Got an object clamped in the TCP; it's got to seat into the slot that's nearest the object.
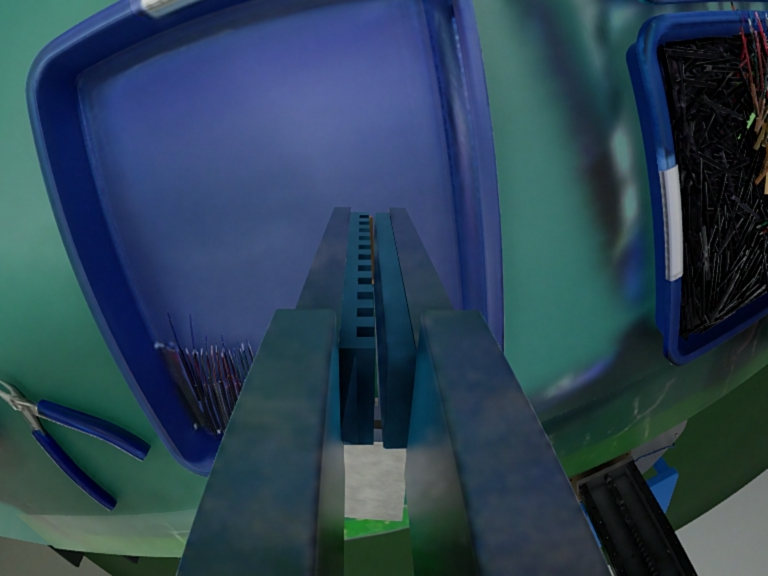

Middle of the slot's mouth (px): (373, 424)
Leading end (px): (370, 404)
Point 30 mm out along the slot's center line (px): (374, 327)

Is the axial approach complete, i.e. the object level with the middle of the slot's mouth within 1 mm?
Yes
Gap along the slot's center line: 0.7 mm
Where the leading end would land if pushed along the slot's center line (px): (370, 406)

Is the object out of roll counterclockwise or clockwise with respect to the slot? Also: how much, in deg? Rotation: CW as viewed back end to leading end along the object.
9 degrees clockwise

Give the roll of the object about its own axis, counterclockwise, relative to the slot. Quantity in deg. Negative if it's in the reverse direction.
-9

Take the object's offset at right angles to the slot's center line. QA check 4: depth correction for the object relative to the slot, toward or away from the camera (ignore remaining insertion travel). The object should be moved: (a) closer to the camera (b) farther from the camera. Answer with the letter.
a

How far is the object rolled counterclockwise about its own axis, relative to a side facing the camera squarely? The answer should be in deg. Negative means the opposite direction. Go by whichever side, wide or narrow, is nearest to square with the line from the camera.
-15

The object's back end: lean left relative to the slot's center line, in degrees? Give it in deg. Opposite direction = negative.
1
